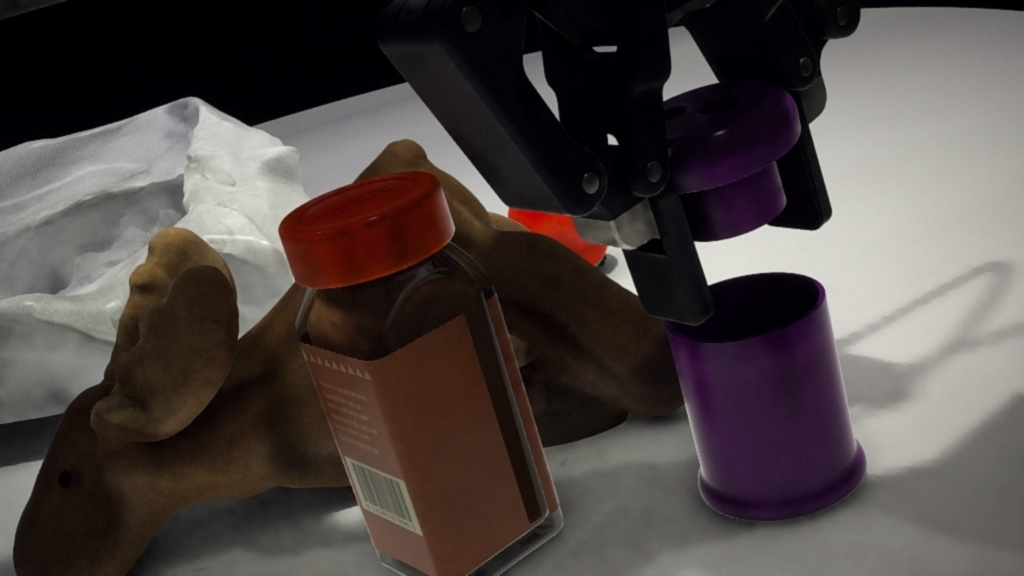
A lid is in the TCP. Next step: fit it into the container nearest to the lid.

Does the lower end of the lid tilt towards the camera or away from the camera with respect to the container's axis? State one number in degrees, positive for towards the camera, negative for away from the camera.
-4
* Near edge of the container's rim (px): (750,336)

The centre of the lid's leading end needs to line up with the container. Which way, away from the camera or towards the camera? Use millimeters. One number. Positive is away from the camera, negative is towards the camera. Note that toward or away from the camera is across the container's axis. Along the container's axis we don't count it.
-2.1

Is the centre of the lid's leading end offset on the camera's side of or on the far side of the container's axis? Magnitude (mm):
2.1 mm to the far side
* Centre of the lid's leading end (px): (730,214)
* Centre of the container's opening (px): (743,305)
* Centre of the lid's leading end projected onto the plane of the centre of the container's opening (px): (750,301)
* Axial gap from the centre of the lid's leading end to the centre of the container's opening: 25.0 mm
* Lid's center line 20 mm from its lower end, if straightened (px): (714,141)
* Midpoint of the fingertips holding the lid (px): (743,273)
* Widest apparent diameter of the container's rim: 152 px
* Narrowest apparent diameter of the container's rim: 59 px

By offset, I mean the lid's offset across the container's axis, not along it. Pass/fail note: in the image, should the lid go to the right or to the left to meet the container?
To the left

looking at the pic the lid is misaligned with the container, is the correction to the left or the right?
to the left
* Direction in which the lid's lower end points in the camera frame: [0.34, 0.86, 0.39]
